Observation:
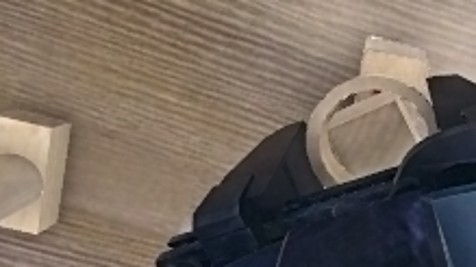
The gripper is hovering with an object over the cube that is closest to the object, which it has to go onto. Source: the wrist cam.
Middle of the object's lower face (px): (377, 134)
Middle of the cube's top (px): (376, 148)
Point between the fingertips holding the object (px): (374, 130)
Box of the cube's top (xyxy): [323, 97, 429, 198]
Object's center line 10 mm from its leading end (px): (375, 140)

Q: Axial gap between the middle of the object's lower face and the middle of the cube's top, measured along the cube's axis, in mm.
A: Hard to tell at this size: about 0 to 17 mm. A closer look would settle it.
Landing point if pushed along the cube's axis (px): (378, 125)
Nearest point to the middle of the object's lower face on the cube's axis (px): (375, 159)

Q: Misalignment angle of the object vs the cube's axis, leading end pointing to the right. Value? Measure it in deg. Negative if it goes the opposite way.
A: 2

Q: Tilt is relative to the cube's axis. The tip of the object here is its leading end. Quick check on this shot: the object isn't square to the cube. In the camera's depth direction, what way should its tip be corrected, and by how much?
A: Toward the camera, 5°

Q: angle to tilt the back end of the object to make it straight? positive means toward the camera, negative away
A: -5°

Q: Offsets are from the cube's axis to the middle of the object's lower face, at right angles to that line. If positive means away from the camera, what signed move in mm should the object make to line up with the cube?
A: +9 mm

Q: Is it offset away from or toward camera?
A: Toward
